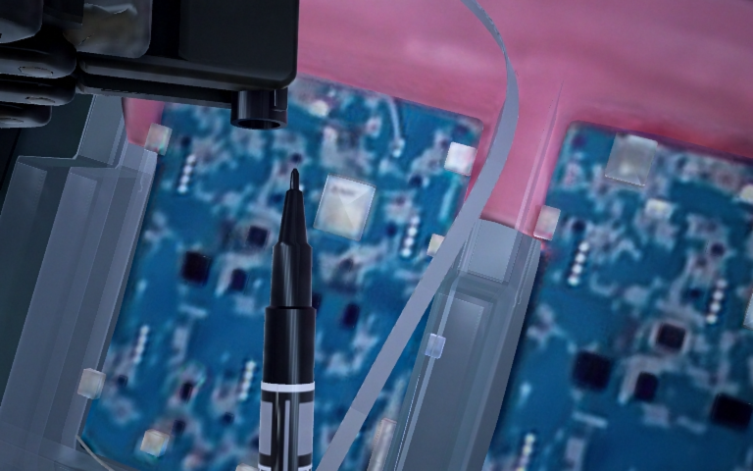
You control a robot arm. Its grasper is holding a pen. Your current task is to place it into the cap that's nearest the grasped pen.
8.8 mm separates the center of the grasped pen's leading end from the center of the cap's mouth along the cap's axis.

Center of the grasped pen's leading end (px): (295, 168)
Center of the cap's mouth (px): (259, 123)
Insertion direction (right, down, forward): [0.03, -1.00, 0.08]
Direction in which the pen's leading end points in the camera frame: [0.03, -1.00, 0.07]
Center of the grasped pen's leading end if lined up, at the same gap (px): (256, 169)
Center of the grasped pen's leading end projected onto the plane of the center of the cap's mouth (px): (297, 122)
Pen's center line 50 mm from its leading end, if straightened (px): (284, 436)
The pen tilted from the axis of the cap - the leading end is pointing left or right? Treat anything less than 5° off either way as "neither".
neither
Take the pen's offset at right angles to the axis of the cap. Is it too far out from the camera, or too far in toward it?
Too far in toward the camera, 3.3 mm.
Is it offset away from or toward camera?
Toward
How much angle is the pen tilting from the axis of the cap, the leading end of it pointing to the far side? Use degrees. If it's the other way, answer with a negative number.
0
